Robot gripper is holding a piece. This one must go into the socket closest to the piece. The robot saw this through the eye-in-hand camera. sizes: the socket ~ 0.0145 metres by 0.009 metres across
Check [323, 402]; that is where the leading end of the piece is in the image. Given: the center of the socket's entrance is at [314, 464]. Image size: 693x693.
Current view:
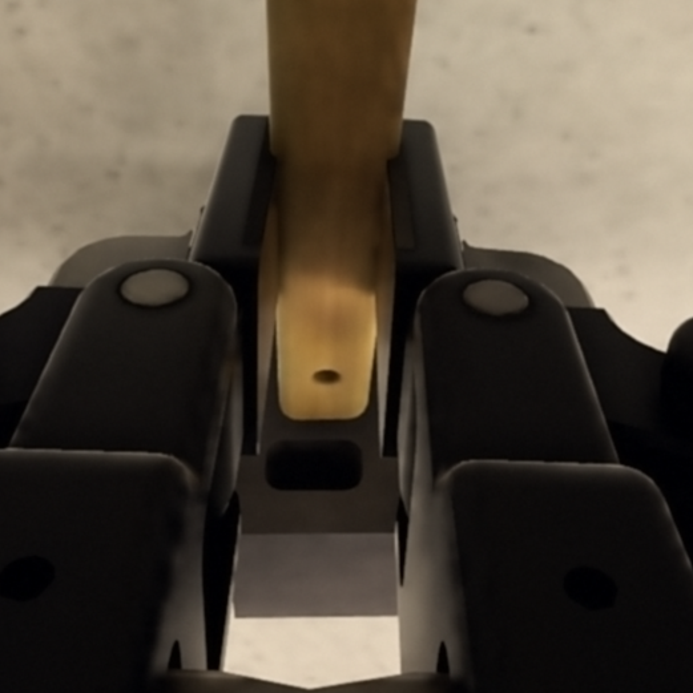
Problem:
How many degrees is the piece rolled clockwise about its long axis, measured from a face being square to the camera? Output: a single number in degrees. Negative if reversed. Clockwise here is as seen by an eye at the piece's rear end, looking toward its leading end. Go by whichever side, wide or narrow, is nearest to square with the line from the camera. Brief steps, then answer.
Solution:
Across its leading end, its midline runs from [282, 403] to [363, 401]
Square to the camera, that would run from [282, 401] to [363, 404]
So it's rolled about 4° anticlockwise
Answer: -4

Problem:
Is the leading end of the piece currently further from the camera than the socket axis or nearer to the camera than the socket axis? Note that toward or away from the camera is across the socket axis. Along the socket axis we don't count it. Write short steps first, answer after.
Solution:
Leading end at [323, 402], socket at [314, 464]
Gap along the axis ≈ 5.9 mm
Pushed straight in, it lands at [322, 426]
Its miss has a component of 38.0 px further from the camera
Scale that way ≈ 5.43 px/mm
Offset = 38.0 / 5.43 = 7.0 mm
Answer: Further

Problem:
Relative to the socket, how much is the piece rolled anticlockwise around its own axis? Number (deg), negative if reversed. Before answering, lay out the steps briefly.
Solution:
Across its leading end, its midline runs from [282, 403] to [363, 401]
Matched to the socket, that would run from [282, 402] to [363, 403]
So it's rolled about 2° anticlockwise
Answer: +2

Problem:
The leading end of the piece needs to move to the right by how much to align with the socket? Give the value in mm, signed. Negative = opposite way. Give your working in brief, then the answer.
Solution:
Leading end at [323, 402], socket at [314, 464]
Gap along the axis ≈ 5.9 mm
Pushed straight in, it lands at [322, 426]
Its miss has a component of 8.3 px to the right
Scale that way ≈ 6.56 px/mm
Offset = 8.3 / 6.56 = 1.3 mm
Answer: -1.3

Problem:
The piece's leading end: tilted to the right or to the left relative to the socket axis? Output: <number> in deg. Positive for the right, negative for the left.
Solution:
-1

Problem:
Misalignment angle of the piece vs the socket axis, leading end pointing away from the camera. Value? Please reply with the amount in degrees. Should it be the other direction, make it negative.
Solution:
+7

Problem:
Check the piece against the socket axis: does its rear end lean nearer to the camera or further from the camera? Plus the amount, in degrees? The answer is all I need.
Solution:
7° nearer
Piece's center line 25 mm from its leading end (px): [327, 302]
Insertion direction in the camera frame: [-0.04, 0.76, 0.65]
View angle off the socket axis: 35°
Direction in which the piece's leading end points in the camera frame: [-0.06, 0.66, 0.75]
